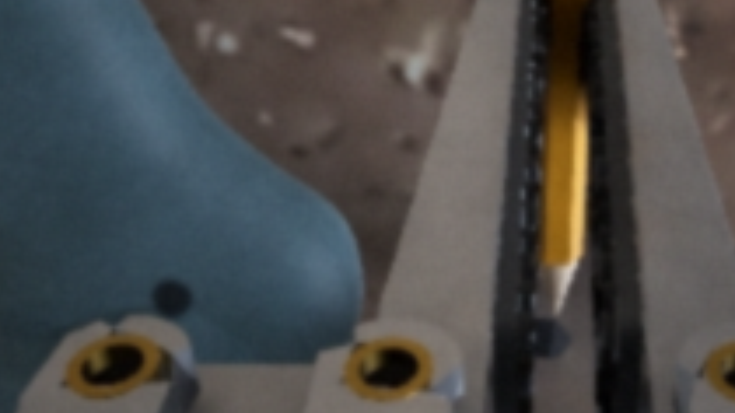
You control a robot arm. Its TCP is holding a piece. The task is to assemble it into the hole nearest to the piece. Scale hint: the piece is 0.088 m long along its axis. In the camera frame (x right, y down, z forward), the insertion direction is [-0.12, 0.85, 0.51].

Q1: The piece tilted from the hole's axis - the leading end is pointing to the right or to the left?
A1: right
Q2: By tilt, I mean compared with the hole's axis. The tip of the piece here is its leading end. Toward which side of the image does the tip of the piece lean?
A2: Right
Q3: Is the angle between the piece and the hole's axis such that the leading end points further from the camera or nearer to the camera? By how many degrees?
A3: 1.3° nearer
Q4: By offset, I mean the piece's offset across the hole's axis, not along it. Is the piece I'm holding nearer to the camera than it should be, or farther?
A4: It's farther than it should be.
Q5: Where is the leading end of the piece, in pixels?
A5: (555, 315)
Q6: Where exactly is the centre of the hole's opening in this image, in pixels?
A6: (537, 337)
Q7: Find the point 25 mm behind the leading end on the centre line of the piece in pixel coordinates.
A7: (559, 181)
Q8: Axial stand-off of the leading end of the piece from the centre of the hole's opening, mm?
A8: 2.8 mm
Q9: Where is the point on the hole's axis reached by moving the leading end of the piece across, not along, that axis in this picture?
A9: (539, 323)
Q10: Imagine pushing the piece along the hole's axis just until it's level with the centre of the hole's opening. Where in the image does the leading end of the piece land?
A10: (553, 329)
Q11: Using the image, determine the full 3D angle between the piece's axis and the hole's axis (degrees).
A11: 5.3
